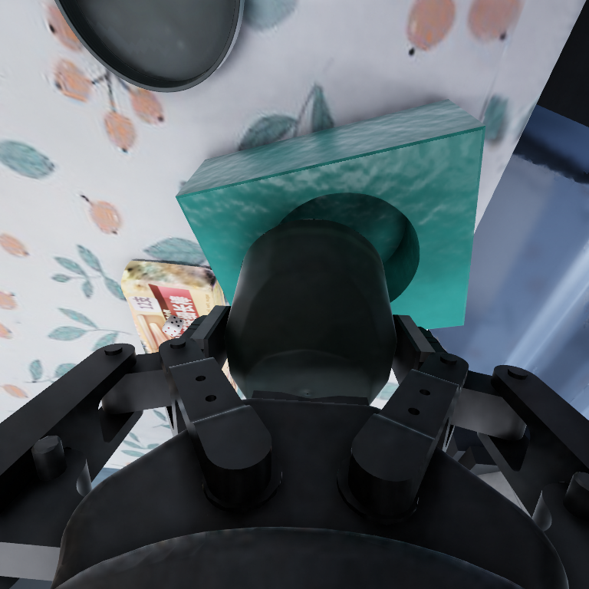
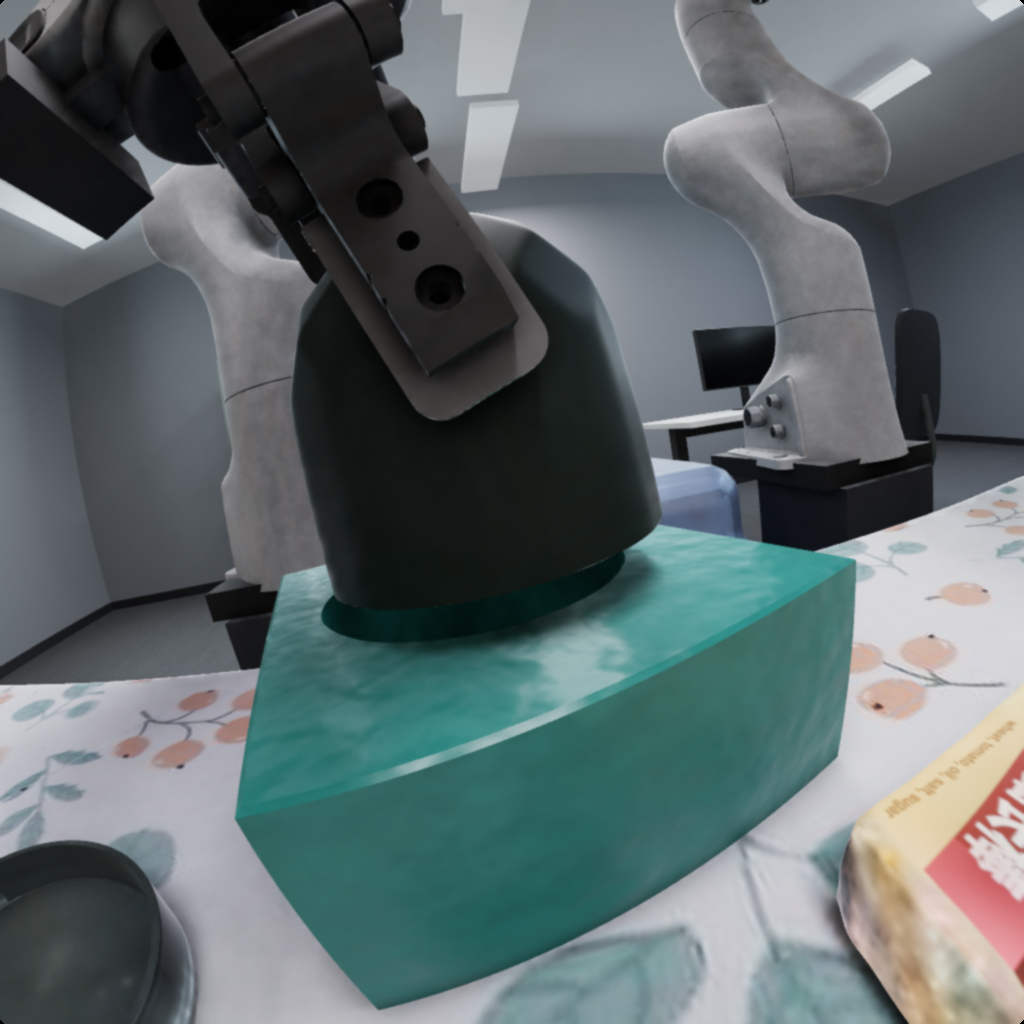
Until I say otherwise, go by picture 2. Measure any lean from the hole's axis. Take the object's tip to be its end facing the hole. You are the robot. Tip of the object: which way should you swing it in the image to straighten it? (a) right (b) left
b

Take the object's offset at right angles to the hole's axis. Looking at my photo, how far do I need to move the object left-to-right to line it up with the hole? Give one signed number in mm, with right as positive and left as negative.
-8 mm

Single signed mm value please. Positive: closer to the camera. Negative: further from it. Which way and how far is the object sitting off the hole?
15
